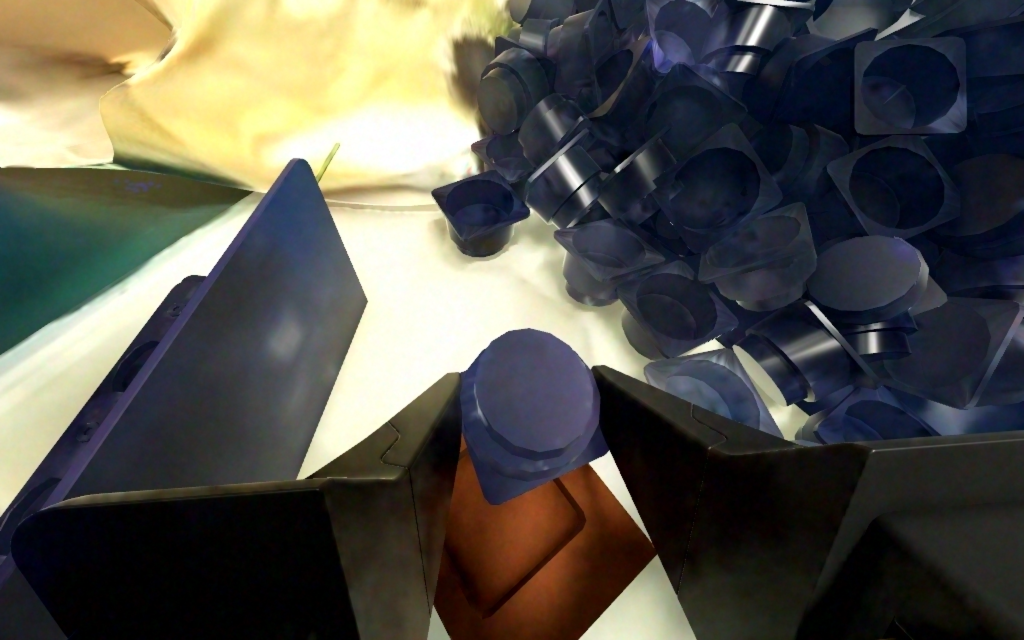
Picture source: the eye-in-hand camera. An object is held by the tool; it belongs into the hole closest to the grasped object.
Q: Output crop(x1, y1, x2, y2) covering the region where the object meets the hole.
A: crop(170, 30, 780, 640)
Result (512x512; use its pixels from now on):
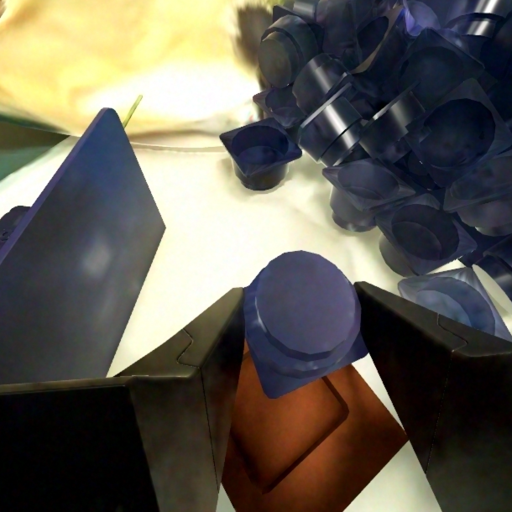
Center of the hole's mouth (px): (275, 399)
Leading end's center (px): (298, 322)
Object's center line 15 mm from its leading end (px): (301, 311)
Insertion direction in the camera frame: [-0.04, 0.50, 0.86]
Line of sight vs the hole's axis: 2.1°
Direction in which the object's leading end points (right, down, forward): [-0.04, 0.51, 0.86]

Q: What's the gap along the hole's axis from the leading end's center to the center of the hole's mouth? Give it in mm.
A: Hard to tell from nearly end-on: probably 12 to 26 mm. A side view would settle it.
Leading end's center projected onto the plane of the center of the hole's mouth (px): (295, 331)

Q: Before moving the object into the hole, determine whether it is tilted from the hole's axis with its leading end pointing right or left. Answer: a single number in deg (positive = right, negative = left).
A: -0.1

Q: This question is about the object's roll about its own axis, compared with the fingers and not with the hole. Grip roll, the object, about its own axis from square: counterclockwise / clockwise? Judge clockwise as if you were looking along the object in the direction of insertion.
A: Counterclockwise

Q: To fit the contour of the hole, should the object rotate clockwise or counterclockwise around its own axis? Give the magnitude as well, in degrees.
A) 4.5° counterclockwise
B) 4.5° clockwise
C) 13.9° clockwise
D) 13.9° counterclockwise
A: D

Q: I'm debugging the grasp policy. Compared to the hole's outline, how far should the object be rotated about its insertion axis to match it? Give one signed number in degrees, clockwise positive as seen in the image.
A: -13.9°

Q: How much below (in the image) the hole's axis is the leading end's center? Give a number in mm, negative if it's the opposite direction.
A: -26.6
